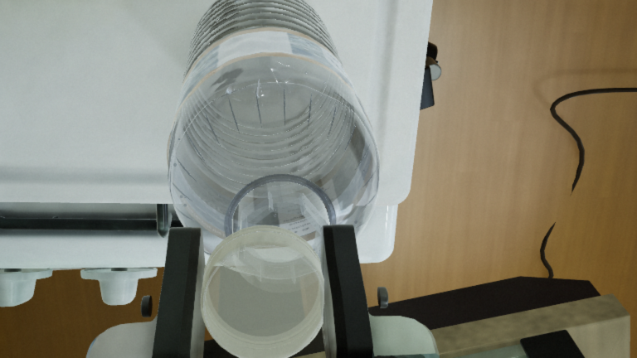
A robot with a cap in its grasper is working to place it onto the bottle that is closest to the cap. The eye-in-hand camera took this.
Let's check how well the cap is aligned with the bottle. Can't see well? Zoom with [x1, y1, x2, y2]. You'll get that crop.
[180, 158, 380, 358]
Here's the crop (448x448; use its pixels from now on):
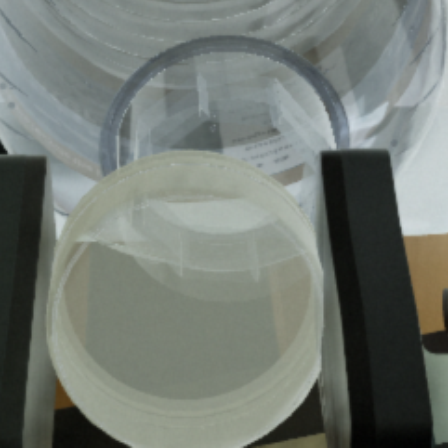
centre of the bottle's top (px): [231, 198]
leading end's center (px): [188, 283]
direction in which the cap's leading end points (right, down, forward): [-0.08, -0.17, 0.98]
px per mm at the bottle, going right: 9.3
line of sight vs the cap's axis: 18.0°
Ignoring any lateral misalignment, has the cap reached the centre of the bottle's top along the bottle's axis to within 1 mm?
no
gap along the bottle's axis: 13 mm
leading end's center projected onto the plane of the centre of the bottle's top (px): [184, 218]
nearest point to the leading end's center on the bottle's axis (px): [238, 261]
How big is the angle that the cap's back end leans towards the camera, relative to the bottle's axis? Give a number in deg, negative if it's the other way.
13.5
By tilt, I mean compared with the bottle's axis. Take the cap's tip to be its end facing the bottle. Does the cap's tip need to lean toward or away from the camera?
It needs to lean toward the camera.
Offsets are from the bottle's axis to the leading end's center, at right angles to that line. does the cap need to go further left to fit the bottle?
no
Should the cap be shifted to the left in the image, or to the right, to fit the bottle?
It should be shifted to the right.
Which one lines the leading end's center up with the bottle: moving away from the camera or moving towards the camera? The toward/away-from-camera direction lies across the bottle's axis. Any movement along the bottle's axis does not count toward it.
towards
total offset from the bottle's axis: 6 mm
